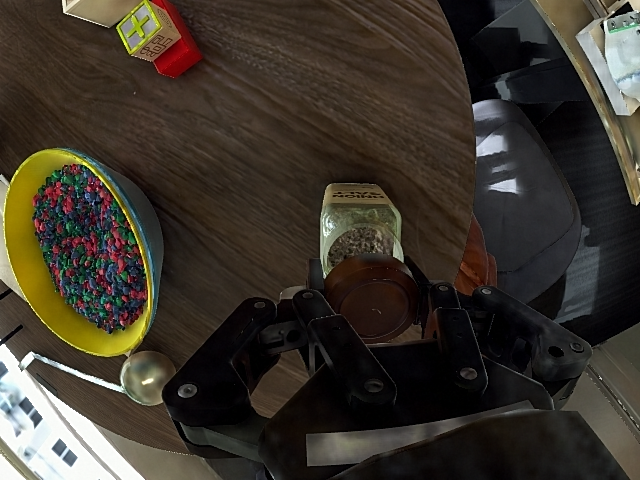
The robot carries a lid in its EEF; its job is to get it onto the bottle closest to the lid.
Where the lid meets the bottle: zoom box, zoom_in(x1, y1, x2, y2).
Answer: zoom_in(280, 150, 500, 370)
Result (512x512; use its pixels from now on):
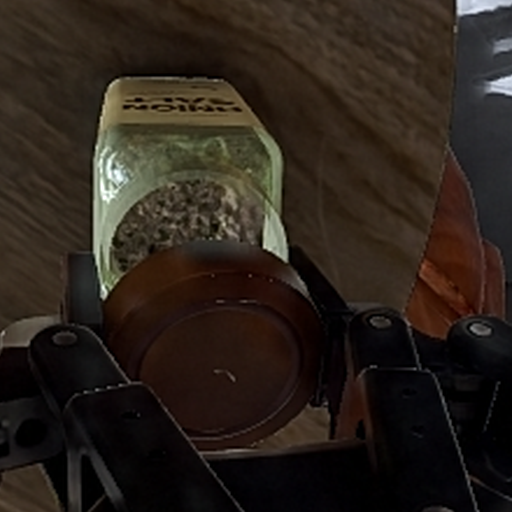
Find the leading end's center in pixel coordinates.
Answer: (205, 336)
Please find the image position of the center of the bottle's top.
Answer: (194, 261)
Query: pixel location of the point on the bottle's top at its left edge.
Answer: (100, 279)
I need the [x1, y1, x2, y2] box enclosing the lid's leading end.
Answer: [94, 238, 312, 419]
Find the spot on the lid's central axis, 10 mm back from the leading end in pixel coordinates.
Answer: (214, 366)
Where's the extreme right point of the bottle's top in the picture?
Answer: (288, 242)
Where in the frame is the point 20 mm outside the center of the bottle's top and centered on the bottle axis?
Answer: (203, 305)
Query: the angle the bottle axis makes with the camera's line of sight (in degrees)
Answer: 23.4
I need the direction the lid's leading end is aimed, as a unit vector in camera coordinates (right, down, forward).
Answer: [-0.05, -0.44, 0.90]
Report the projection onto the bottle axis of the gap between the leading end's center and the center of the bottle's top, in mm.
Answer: 7.3
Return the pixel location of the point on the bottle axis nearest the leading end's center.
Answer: (197, 276)
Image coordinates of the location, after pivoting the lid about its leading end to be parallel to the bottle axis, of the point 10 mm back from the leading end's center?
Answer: (209, 361)
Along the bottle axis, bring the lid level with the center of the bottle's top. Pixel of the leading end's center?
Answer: (202, 319)
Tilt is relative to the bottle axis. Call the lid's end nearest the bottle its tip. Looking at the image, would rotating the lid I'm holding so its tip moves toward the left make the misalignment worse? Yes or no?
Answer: Yes
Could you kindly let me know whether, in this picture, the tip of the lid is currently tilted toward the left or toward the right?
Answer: The tip is tilted toward the left.
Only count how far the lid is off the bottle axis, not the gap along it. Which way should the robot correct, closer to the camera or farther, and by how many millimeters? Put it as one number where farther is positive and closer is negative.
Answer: -13.5 mm
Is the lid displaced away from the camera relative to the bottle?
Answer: Yes
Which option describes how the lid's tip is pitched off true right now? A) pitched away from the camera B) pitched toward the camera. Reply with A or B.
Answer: B
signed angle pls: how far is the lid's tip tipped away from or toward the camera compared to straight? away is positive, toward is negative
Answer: -8.2°
